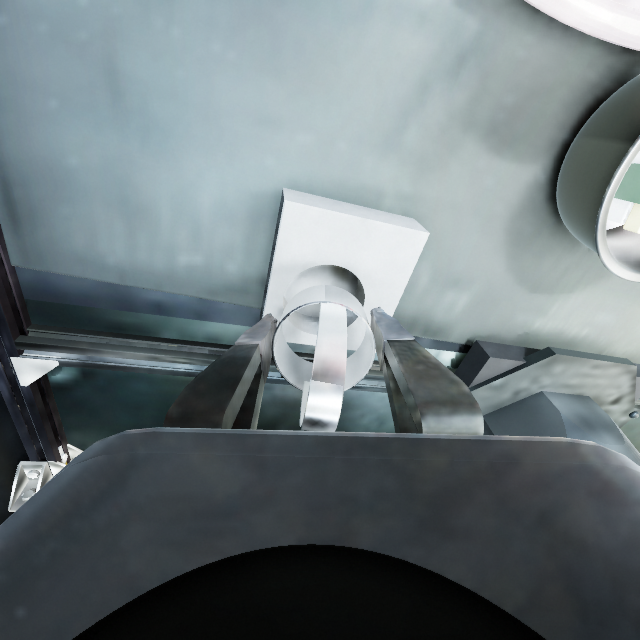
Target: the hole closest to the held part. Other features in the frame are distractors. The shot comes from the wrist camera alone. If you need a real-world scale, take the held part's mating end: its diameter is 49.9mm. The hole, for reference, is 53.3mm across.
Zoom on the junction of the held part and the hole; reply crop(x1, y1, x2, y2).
crop(150, 220, 460, 530)
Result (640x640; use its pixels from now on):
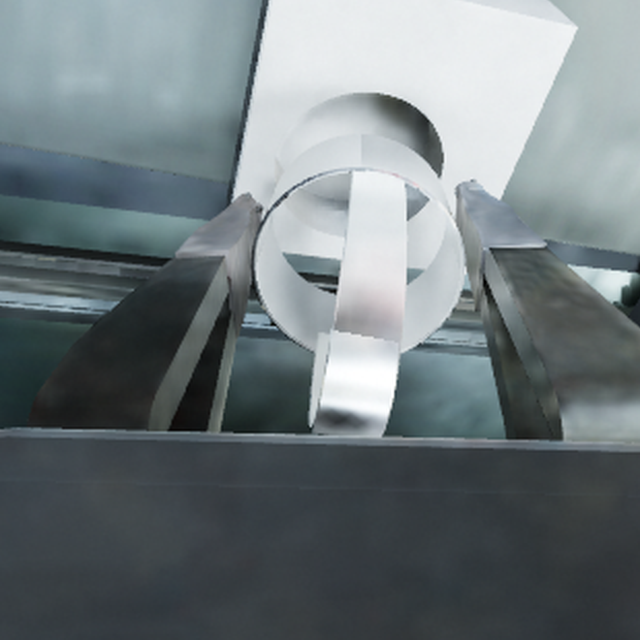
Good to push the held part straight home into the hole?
Not yet. Tilt the held part's tail end 5° right and 16° to the far side, pivoting on its leading end. Move the held part 4 mm right and 1 mm to the far side. Then push it straight in.
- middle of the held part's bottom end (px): (359, 221)
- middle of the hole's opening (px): (360, 170)
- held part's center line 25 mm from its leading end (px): (358, 259)
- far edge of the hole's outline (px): (374, 235)
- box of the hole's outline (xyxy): [275, 92, 443, 237]
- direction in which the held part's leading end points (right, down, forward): [0.02, -0.35, 0.94]
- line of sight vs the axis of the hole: 33°
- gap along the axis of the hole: 27 mm
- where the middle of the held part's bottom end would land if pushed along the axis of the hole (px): (348, 169)
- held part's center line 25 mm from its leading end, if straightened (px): (372, 280)
